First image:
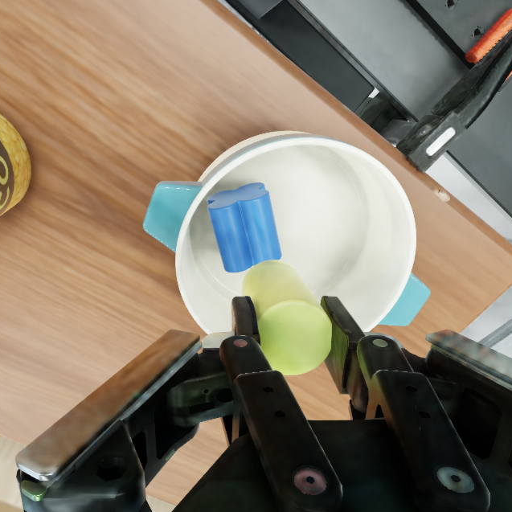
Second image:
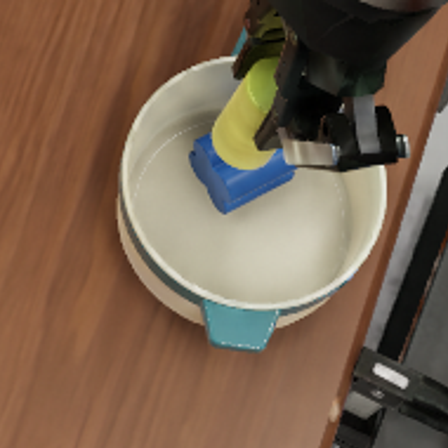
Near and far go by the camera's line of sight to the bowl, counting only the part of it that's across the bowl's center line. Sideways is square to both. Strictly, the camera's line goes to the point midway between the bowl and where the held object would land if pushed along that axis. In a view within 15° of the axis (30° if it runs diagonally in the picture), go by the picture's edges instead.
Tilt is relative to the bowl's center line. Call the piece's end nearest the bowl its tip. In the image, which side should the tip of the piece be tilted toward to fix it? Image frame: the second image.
Right
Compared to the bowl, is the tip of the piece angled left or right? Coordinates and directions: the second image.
Left.
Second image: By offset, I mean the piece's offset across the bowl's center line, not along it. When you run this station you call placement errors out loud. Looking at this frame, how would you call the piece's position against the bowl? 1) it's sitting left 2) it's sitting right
1
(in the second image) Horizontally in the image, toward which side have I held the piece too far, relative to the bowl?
The left.
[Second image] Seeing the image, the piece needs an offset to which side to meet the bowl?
The right
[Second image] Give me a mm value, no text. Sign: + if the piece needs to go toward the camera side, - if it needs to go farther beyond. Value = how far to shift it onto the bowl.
8.1
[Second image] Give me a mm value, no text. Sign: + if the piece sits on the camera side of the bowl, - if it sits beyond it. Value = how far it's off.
-8.1
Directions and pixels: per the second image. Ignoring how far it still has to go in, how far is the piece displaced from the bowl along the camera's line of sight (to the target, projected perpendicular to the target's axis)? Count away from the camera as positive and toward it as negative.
+8.1 mm
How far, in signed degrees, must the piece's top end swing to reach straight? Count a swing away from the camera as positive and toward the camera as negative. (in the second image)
-7°
